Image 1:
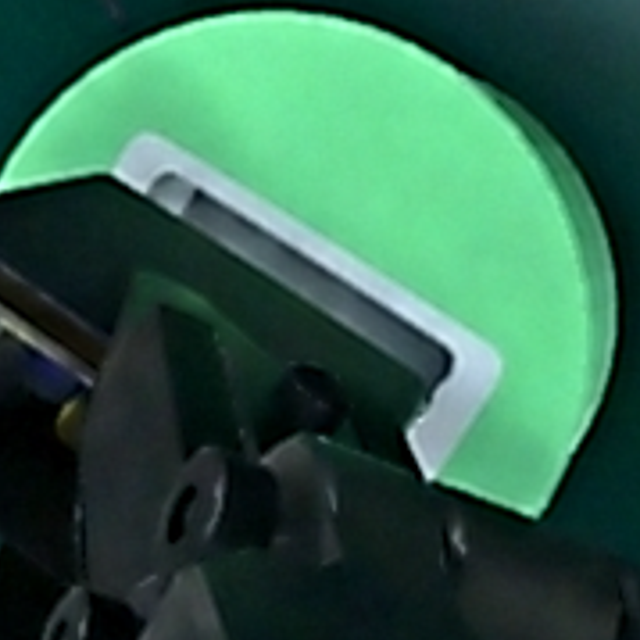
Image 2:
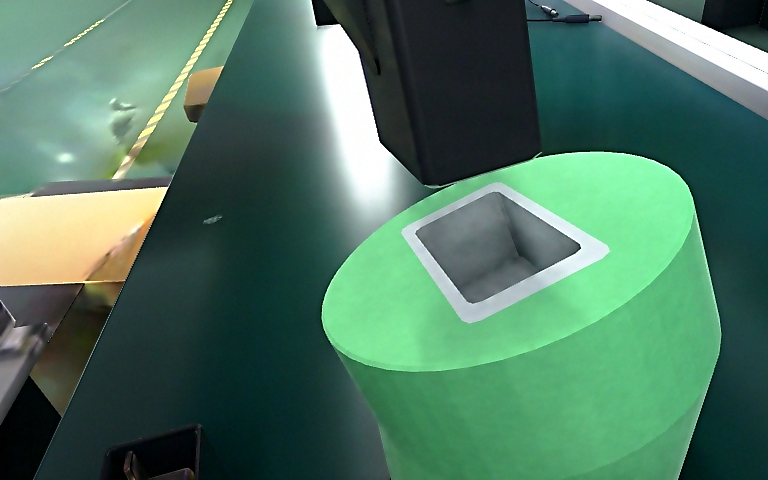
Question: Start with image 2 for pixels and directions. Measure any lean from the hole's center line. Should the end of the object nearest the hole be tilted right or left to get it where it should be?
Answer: right
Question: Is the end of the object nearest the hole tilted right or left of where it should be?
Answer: left
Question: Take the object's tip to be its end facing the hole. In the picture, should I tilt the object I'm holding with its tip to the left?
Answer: No
